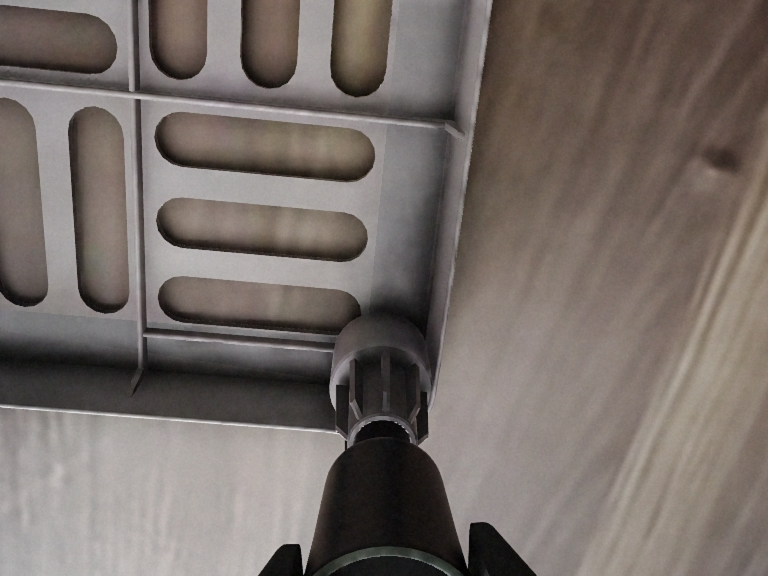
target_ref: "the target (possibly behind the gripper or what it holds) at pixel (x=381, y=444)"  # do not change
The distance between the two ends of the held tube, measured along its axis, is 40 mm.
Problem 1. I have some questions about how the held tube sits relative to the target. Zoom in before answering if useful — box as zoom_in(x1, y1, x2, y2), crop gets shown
zoom_in(270, 346, 500, 576)
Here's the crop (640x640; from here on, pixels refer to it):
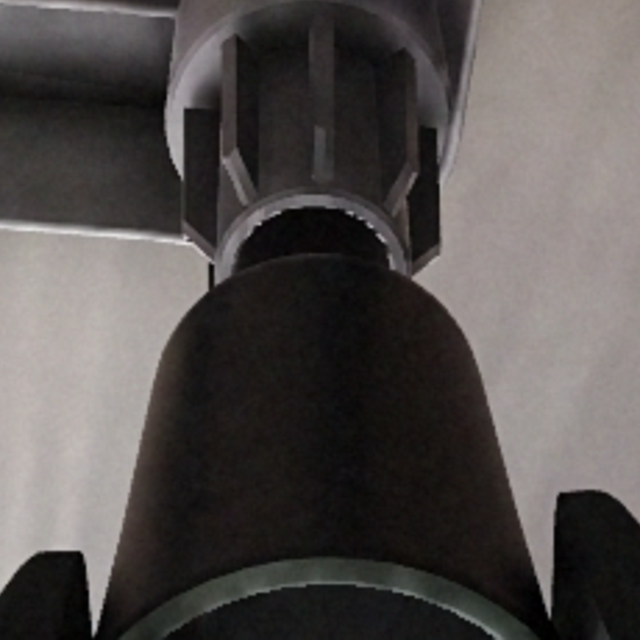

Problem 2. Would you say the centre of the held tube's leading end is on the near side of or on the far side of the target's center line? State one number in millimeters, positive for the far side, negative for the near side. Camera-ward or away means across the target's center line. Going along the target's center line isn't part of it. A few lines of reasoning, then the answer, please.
Leading end at (317, 396), target at (311, 275)
Gap along the axis ≈ 8.2 mm
Pushed straight on, it lands at (315, 325)
Its miss has a component of 50.8 px to the far side
Scale that way ≈ 11.69 px/mm
Offset = 50.8 / 11.69 = 4.3 mm
Answer: 4.3

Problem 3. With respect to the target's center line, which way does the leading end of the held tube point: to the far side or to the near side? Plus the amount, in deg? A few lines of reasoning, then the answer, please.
Leading end at (317, 396)
20 mm back along its center line: (321, 568)
If it were straight, that would be at (322, 608)
The difference has a component of 37.4 px to the near side
At about 13.48 px/mm, that's 37.4 / 13.48 = 2.8 mm
Its rear end leans asin(2.8 / 20) = 8° that way, so its leading end points to the far side
Answer: Far side, 8°
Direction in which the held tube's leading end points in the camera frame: [-0.01, -0.22, 0.98]
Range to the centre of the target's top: 14.1 cm
